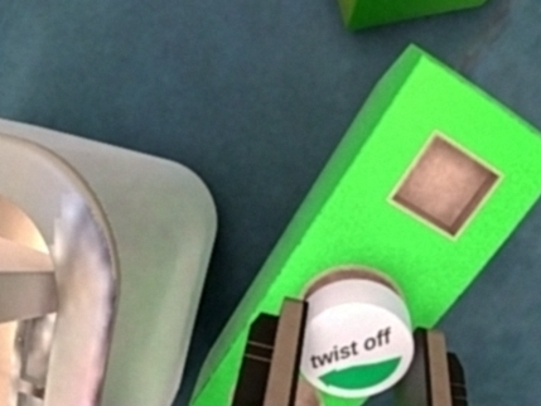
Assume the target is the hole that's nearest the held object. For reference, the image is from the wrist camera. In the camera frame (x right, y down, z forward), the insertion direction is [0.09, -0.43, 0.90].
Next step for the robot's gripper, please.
Swing the held object's rear end 3 degrees left and 2 degrees away from the camera, pivoting on its leading end. Move the held object 0.6 mm left and 13.1 mm away from the camera. Then push it straight in.
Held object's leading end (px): [353, 328]
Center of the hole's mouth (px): [351, 312]
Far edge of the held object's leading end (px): [352, 372]
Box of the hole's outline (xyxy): [301, 269, 401, 351]
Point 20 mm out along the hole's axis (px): [351, 349]
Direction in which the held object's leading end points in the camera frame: [0.05, -0.40, 0.92]
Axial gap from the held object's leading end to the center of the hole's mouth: 26.8 mm
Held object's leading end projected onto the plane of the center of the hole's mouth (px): [353, 279]
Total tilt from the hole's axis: 3 degrees
